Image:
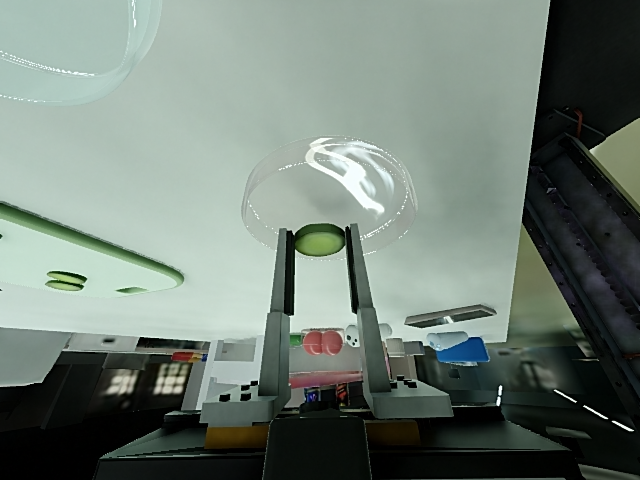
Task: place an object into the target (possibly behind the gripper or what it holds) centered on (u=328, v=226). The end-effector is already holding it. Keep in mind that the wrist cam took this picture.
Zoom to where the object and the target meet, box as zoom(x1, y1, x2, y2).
zoom(190, 50, 550, 410)
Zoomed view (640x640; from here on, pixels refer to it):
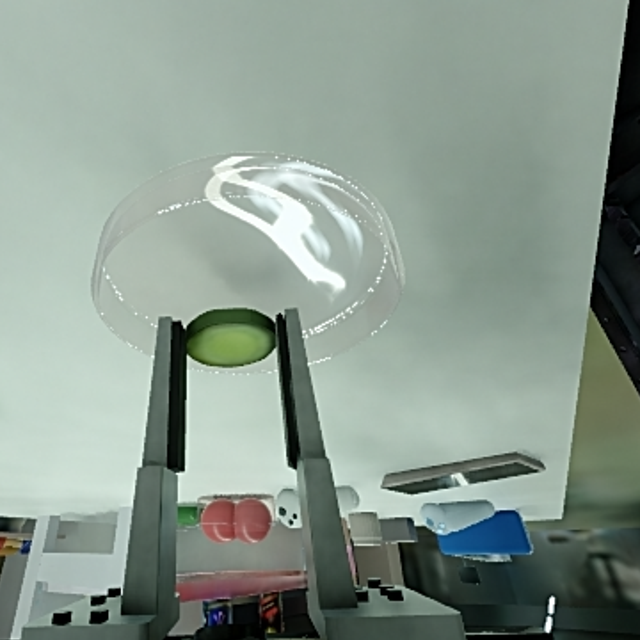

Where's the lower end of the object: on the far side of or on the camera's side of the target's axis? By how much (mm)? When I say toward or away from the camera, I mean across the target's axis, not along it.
0.8 mm to the far side
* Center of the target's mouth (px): (246, 313)
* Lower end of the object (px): (230, 333)
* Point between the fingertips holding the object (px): (229, 325)
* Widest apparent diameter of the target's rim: 302 px
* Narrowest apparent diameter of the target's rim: 173 px
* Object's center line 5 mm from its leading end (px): (231, 346)
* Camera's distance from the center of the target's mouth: 13.8 cm
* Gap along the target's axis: 7.6 mm
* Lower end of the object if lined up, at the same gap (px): (246, 332)
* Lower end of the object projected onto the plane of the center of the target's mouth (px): (230, 315)
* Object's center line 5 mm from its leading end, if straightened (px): (230, 346)
